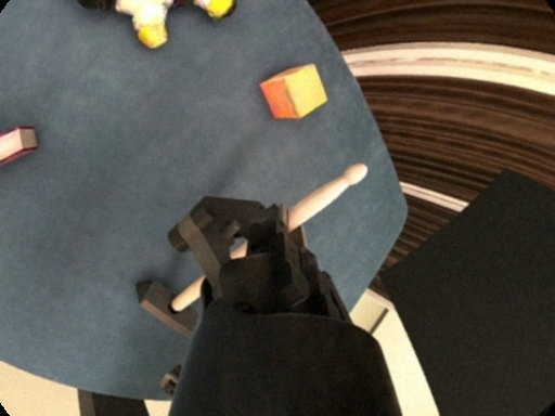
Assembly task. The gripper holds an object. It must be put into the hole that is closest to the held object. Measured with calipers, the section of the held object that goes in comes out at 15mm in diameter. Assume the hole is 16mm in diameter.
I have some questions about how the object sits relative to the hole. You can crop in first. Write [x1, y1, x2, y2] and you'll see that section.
[130, 240, 240, 350]
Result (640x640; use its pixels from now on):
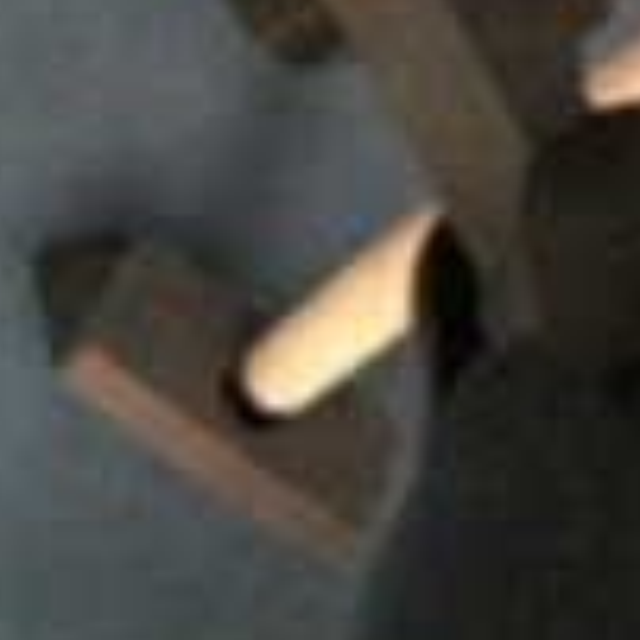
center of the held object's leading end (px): (270, 382)
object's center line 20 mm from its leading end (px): (322, 344)
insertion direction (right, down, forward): [-0.76, 0.60, 0.26]
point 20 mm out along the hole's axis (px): (307, 356)
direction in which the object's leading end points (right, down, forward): [-0.75, 0.60, 0.29]
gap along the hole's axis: 0.9 mm
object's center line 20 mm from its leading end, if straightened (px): (325, 344)
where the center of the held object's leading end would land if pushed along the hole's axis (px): (268, 384)
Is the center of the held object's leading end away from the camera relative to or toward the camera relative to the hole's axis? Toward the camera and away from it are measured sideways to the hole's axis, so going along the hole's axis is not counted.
away
